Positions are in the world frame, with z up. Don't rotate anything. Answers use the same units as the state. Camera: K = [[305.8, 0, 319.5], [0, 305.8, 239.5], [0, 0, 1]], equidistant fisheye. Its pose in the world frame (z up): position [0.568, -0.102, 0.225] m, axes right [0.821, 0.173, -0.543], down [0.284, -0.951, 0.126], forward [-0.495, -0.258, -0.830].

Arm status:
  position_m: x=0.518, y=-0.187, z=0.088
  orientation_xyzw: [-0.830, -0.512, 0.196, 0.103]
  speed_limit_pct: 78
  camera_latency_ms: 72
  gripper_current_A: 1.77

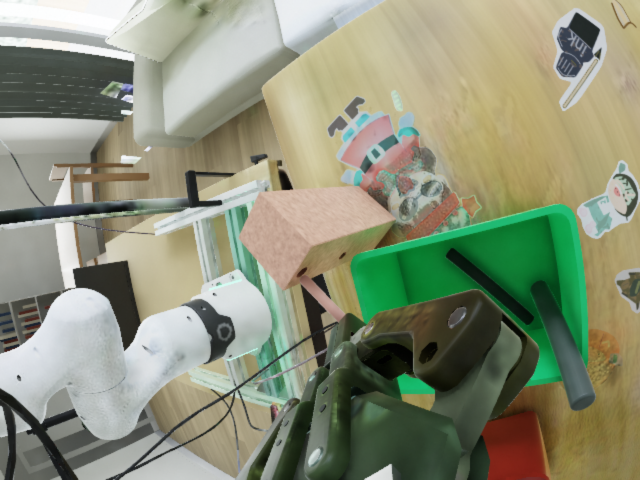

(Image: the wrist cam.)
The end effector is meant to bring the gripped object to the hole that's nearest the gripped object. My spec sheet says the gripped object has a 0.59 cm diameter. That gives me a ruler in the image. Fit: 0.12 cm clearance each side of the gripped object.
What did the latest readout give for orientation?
[-0.830, -0.512, 0.196, 0.103]
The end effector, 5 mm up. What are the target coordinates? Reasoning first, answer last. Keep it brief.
Now at x=0.518, y=-0.187, z=0.088
Move by x=0.000, y=0.000, z=0.005
x: 0.518 + 0.000 = 0.518
y: -0.187 + 0.000 = -0.187
z: 0.088 + 0.005 = 0.093
Final answer: x=0.518, y=-0.187, z=0.093
